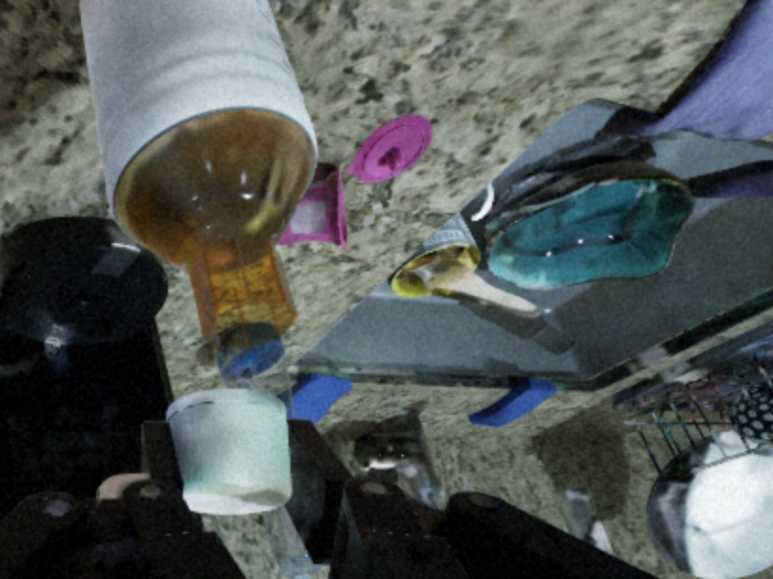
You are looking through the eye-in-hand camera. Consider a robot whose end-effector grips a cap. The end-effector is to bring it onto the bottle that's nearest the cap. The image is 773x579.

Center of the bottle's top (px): x=249, y=326
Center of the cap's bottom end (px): x=225, y=412
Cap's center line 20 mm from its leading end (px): x=226, y=483
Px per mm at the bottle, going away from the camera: 1.8
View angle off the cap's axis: 67°
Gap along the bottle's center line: 24.2 mm
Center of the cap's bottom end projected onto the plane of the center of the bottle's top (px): x=208, y=335
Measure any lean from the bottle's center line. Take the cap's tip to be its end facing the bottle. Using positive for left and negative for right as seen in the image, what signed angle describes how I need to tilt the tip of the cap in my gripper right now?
10°
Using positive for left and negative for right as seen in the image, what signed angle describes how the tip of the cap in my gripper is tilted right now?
-10°
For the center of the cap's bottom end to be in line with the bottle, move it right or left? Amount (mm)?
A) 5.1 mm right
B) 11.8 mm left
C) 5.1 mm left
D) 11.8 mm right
D
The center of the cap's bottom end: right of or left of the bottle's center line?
Left
